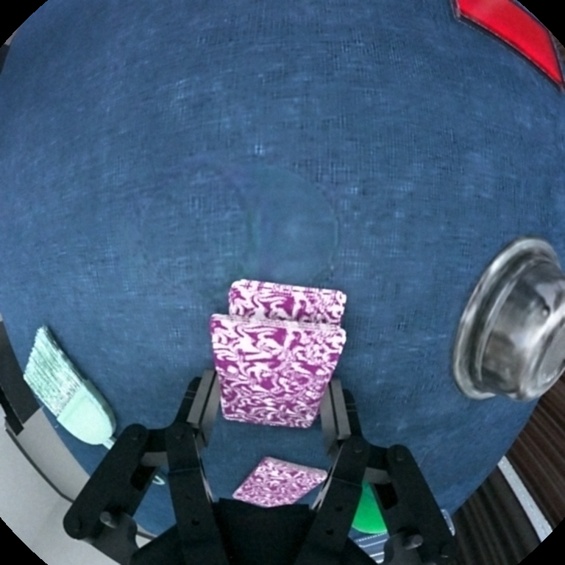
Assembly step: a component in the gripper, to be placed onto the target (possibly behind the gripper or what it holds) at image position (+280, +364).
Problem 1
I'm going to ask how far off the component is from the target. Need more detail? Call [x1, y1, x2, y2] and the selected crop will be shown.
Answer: [100, 160, 410, 470]
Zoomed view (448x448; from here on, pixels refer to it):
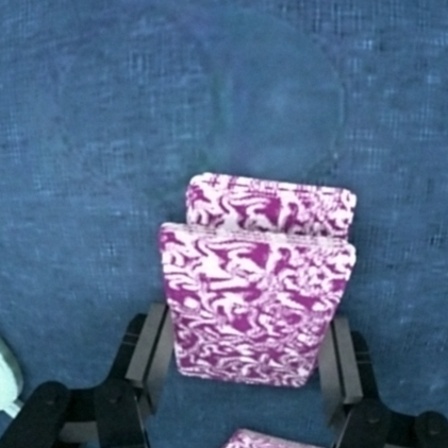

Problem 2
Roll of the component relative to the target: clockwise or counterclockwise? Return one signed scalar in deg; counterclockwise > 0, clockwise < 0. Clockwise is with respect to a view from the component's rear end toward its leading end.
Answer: 0

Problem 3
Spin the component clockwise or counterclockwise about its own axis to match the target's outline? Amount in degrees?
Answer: 0 degrees

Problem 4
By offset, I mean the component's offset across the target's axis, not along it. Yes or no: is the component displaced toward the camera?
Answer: No

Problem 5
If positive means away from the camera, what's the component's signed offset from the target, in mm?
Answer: +4.1 mm

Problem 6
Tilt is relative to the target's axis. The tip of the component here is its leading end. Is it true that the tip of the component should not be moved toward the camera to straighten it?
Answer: Yes

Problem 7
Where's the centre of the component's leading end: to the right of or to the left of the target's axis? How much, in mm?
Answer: 4.2 mm left

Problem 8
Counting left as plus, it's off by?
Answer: 4.2 mm
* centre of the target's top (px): [261, 295]
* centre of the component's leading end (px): [248, 319]
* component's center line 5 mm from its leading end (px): [247, 330]
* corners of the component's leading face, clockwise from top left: [159, 220], [351, 237], [306, 377], [182, 366]
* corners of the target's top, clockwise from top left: [191, 179], [353, 194], [314, 376], [191, 365]
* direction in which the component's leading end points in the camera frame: [0.05, -0.51, 0.86]
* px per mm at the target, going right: 2.5
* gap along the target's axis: 11.2 mm
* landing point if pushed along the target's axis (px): [250, 302]
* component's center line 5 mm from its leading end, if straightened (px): [247, 327]
